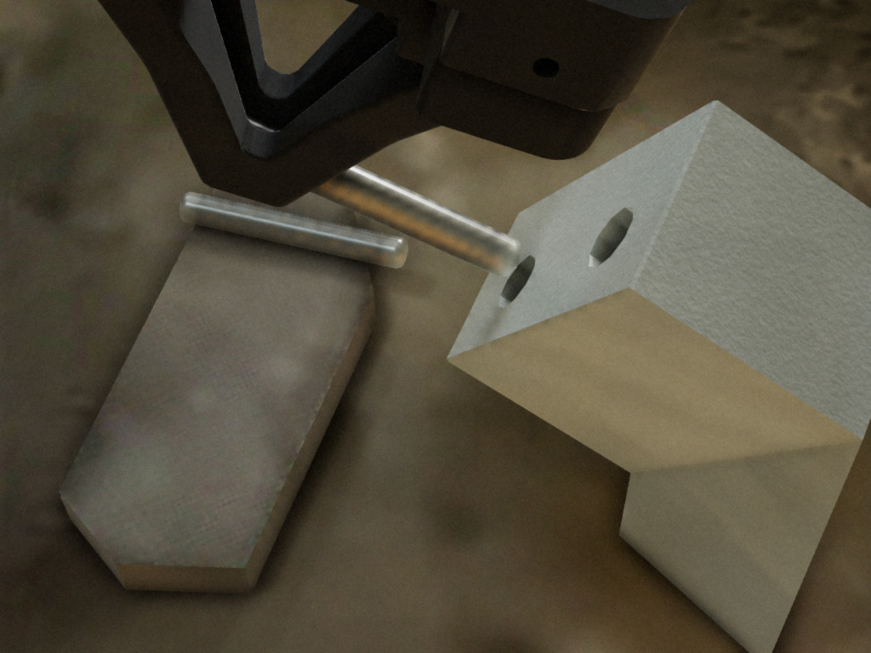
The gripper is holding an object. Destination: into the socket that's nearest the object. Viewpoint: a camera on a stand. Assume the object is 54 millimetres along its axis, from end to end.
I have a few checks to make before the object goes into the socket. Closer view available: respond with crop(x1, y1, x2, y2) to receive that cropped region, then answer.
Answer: crop(350, 130, 620, 400)
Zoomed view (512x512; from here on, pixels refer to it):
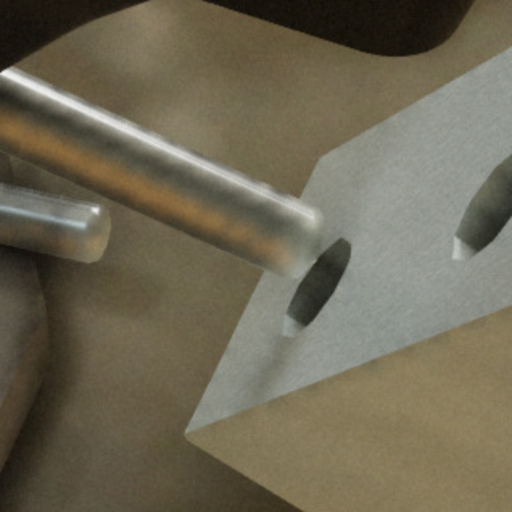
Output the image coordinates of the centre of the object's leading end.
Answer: (310,248)
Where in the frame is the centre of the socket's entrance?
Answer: (317,287)
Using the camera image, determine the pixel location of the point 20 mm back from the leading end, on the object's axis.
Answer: (120,161)
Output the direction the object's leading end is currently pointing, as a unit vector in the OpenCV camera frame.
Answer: [0.87, 0.37, 0.33]
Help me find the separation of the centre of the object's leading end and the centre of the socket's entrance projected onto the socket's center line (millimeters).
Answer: 1.9
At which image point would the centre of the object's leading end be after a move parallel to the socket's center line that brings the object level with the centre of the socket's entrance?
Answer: (327,258)
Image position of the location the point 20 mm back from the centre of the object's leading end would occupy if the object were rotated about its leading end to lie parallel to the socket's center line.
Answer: (130,131)
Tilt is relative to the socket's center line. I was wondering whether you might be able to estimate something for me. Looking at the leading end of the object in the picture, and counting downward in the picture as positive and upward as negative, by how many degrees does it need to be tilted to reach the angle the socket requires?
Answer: +8°
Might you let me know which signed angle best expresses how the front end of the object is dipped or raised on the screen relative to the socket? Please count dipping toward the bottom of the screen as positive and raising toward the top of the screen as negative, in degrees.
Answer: -8°
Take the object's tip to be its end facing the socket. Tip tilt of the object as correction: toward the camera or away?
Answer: As correction, the tip should be tilted 6° toward the camera.
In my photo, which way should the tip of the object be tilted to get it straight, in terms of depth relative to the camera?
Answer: Toward the camera
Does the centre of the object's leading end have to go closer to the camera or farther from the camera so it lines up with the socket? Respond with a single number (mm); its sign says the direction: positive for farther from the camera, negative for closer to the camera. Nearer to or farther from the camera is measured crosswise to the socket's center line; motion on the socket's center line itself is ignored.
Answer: -2.1
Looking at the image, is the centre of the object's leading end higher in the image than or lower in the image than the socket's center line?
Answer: Higher
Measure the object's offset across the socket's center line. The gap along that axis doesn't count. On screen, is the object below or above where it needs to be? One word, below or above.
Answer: above
